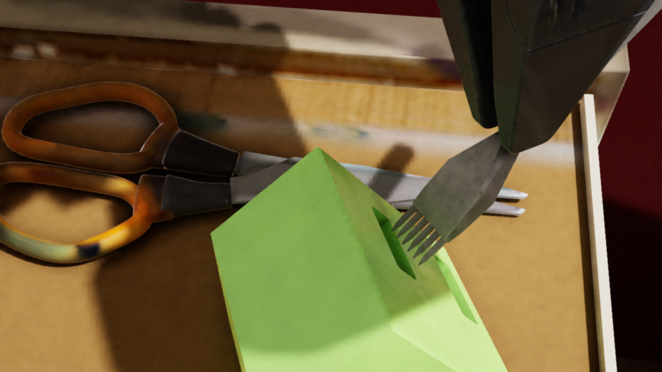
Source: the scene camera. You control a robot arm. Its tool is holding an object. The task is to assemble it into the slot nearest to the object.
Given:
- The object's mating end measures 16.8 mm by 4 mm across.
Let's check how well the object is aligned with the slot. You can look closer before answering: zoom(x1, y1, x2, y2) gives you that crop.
zoom(320, 132, 560, 372)
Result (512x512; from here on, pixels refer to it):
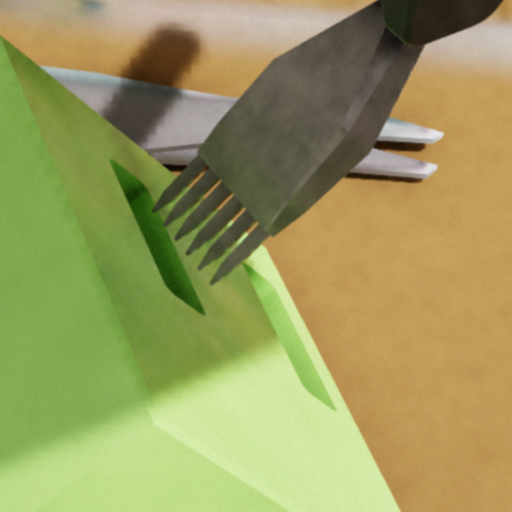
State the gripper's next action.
Tilt the object's tail end 9° down in the image and 8° towards the camera, pivoting on its leading end. Twist it 6° counterclockwise, as seen from its tail end. Shift the object 2.6 mm up in the image. Then slide it straight in.
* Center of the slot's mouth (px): (156, 235)
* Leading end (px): (180, 247)
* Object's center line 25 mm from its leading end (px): (347, 77)
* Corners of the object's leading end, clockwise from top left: (148, 208), (153, 212), (214, 288), (209, 284)
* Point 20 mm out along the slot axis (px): (305, 122)
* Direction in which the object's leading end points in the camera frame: [-0.69, 0.72, 0.12]
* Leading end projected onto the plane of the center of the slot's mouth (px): (169, 255)
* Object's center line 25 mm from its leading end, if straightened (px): (370, 105)
